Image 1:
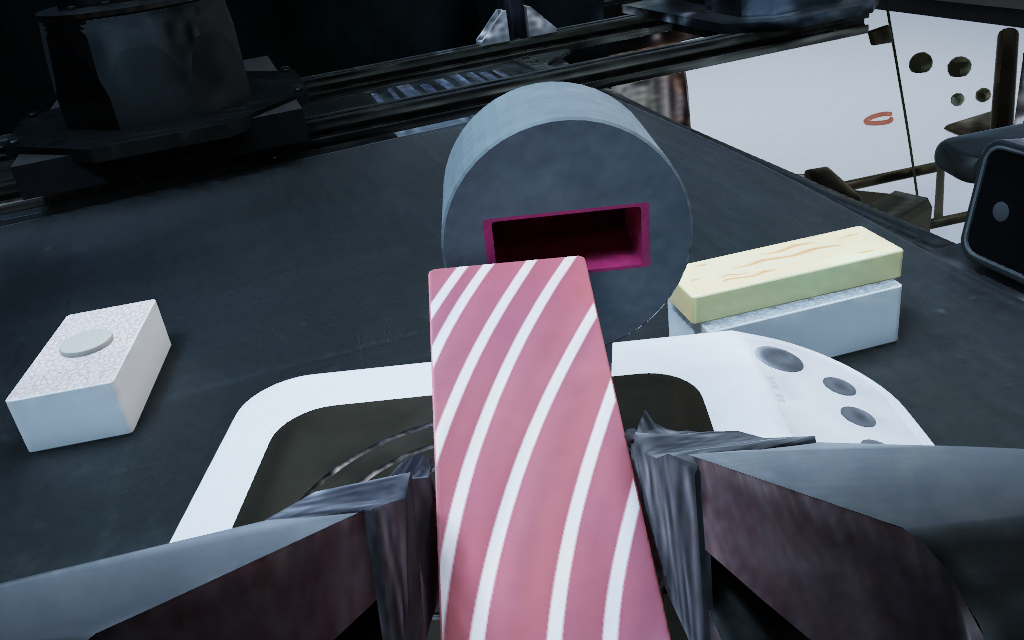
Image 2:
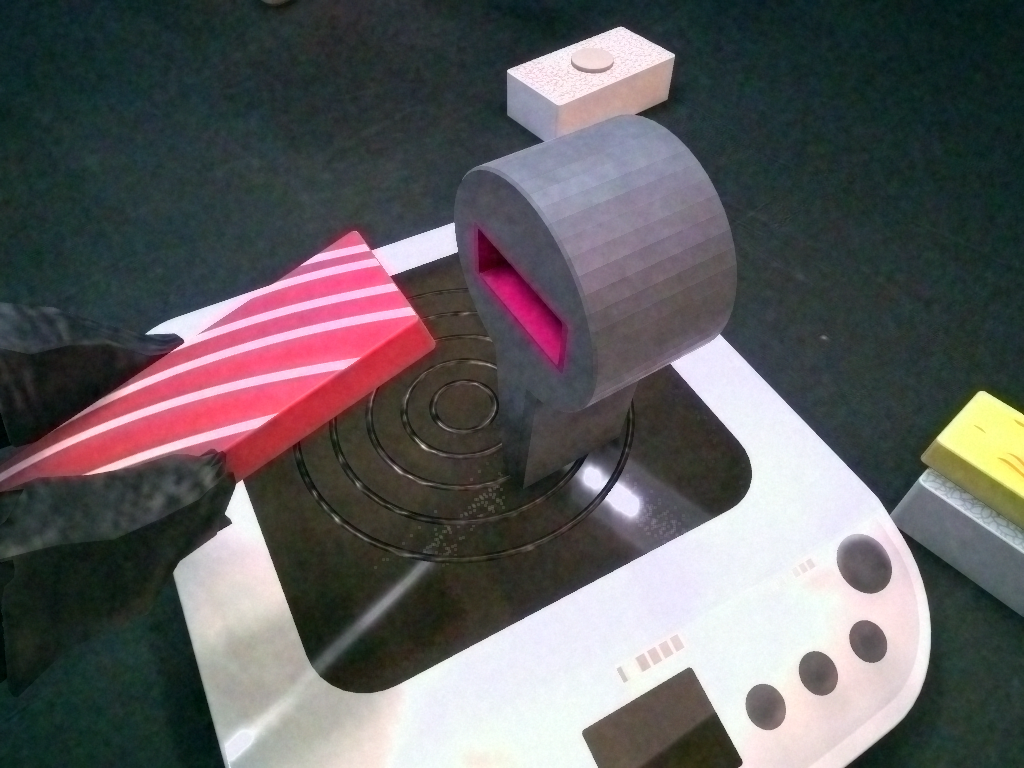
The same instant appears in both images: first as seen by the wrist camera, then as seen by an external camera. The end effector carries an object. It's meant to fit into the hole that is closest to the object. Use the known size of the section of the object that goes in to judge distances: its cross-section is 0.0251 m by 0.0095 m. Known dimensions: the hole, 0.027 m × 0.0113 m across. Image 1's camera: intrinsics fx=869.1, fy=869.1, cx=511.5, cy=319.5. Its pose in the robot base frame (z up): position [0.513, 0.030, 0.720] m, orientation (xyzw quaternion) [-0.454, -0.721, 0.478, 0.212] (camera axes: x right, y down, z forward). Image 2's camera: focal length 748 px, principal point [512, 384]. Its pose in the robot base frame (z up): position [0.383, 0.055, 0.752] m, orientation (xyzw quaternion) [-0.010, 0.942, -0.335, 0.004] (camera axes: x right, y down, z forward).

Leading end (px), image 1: [507, 282]
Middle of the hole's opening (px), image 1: [568, 243]
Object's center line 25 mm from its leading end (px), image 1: [522, 396]
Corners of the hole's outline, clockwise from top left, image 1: [491, 222], [640, 206], [642, 264], [497, 279]
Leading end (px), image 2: [397, 285]
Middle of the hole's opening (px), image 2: [517, 296]
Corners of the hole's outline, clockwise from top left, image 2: [477, 227], [562, 323], [557, 367], [478, 273]
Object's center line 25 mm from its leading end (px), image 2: [277, 366]
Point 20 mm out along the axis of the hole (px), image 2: [416, 340]
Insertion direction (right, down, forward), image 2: [0.85, -0.41, 0.34]
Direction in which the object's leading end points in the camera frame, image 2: [0.81, -0.57, 0.10]
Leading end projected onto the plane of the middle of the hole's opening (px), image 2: [482, 250]
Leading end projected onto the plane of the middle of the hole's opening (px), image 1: [502, 242]

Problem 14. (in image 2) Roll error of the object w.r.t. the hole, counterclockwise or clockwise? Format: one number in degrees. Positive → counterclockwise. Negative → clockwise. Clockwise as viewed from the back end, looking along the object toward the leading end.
-1

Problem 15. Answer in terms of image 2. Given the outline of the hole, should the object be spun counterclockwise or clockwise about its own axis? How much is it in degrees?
1 deg counterclockwise

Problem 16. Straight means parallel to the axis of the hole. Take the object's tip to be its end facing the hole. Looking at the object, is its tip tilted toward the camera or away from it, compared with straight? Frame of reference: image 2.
toward

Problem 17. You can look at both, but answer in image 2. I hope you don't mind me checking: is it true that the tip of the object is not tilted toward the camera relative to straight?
No

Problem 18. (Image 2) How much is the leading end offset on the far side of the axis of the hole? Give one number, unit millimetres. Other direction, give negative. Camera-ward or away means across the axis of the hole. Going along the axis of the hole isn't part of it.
+7

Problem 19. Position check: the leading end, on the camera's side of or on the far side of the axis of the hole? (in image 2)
Far side

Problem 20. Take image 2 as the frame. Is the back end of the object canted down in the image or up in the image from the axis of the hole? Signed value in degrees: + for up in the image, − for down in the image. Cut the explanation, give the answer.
-11

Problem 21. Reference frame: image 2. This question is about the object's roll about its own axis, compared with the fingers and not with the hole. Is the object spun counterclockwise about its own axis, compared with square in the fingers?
No

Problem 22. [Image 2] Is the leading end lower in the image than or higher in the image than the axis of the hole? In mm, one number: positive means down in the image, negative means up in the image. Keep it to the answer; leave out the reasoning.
-10

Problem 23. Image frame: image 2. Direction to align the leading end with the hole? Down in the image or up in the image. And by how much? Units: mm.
10 mm down

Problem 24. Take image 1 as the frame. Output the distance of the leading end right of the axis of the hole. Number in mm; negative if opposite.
-12

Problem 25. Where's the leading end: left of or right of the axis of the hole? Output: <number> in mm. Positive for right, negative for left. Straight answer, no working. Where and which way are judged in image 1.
-12
